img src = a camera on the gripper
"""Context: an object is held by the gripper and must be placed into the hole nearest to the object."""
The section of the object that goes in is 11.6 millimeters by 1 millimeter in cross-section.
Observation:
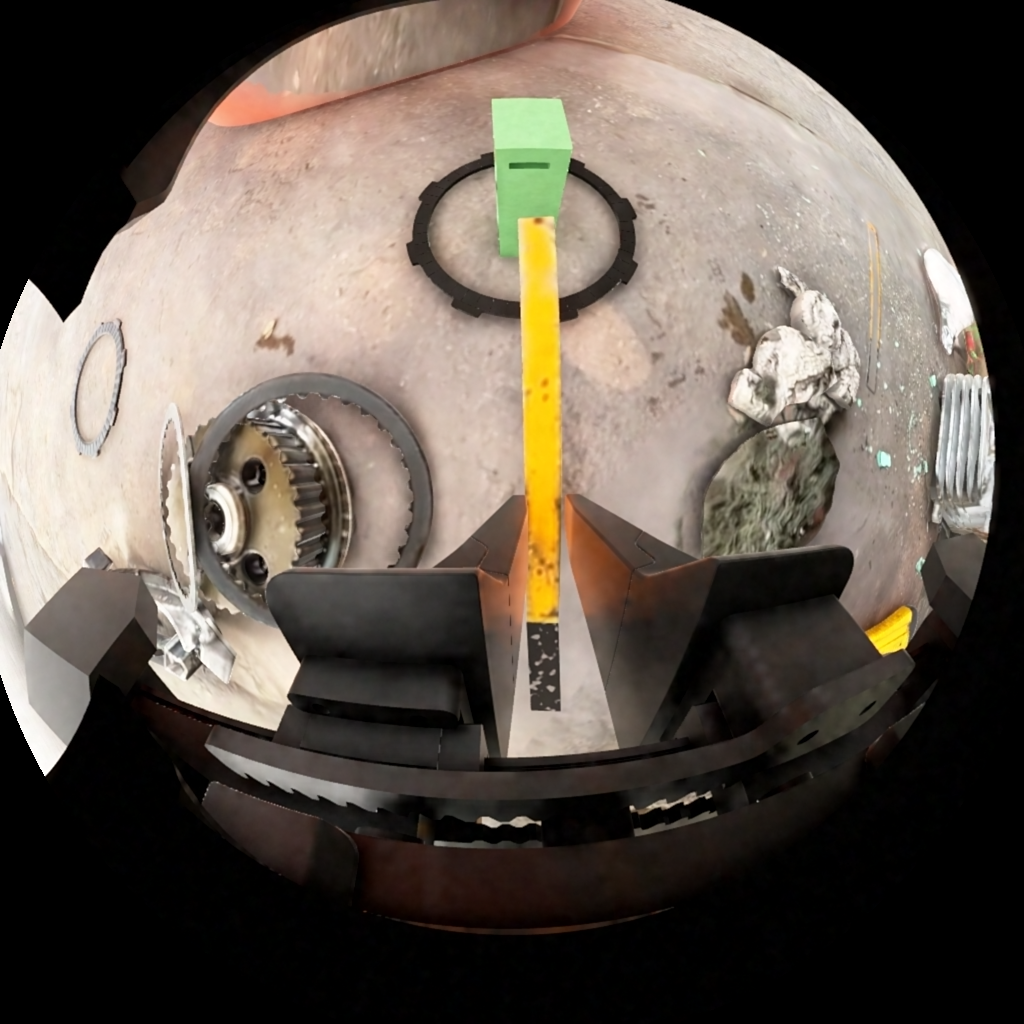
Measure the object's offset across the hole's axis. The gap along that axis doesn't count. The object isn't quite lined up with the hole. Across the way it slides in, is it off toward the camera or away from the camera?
away

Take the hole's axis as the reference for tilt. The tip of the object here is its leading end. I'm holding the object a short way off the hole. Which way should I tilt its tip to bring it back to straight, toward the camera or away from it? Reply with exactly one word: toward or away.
away

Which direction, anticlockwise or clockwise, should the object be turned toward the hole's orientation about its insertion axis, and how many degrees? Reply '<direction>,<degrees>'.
clockwise,8.6

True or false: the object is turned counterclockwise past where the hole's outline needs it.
True

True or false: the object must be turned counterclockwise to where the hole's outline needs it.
False

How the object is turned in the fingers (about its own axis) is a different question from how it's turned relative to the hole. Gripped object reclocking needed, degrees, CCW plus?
-7.9°

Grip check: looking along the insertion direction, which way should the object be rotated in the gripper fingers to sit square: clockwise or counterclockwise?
Clockwise

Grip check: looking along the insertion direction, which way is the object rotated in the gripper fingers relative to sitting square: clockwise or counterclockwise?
Counterclockwise

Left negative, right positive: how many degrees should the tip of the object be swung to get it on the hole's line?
-2.2°

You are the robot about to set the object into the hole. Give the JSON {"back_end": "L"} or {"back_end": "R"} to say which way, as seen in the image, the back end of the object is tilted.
{"back_end": "L"}
